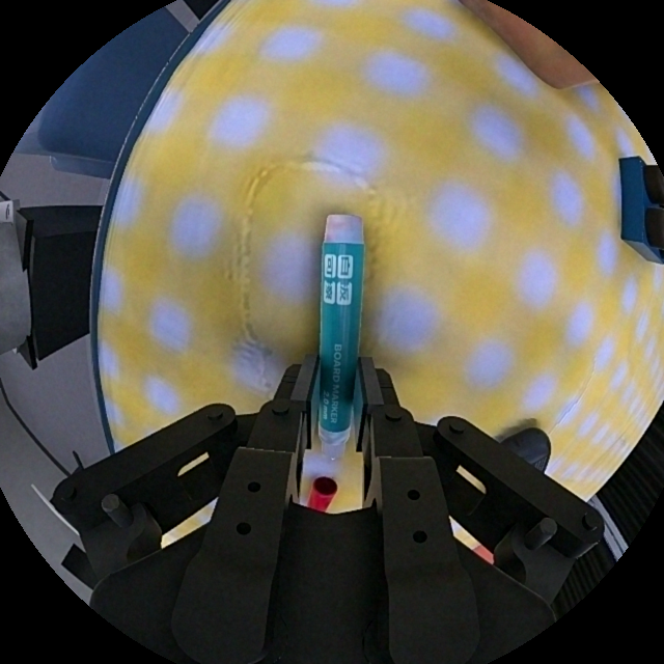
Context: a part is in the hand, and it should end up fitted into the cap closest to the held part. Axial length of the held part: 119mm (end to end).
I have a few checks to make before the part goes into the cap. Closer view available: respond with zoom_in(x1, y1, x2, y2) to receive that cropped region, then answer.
zoom_in(290, 350, 440, 500)
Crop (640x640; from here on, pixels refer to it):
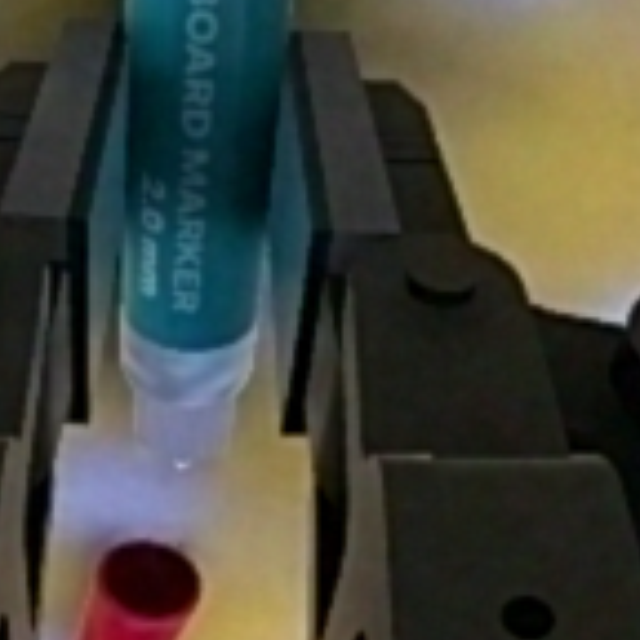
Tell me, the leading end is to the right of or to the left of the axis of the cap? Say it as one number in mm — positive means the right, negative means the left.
-2
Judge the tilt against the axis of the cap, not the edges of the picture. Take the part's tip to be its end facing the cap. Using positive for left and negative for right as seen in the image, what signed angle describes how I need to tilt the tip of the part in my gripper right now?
10.4°
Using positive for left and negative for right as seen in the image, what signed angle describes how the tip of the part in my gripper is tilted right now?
-10.4°
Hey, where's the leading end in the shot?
(180, 463)
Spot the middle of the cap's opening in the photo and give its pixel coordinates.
(149, 580)
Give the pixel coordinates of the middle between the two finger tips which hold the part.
(201, 139)
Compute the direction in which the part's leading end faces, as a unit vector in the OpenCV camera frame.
[-0.04, 0.94, 0.34]
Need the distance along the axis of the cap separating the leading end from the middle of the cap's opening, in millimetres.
32 mm
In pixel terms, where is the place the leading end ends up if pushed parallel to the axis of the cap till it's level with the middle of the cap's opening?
(132, 591)
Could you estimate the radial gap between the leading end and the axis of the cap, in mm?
4 mm
